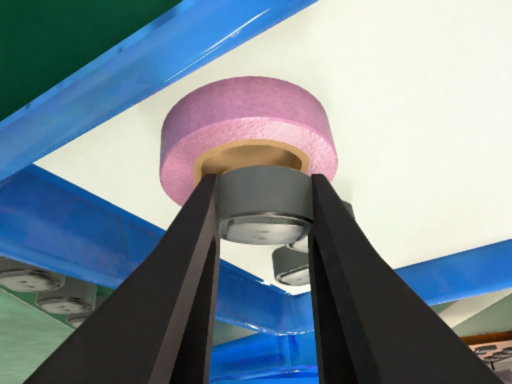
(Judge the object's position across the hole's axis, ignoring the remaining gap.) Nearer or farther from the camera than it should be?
nearer
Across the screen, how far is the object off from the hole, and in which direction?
3.6 mm to the right
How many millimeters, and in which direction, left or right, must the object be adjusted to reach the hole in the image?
3.6 mm, left
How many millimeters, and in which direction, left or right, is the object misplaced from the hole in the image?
3.6 mm, right
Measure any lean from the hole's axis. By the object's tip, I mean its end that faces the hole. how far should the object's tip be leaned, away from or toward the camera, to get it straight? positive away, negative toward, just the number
+10°
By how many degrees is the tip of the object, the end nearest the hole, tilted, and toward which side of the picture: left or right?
6° to the right
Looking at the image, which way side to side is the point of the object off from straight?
Right
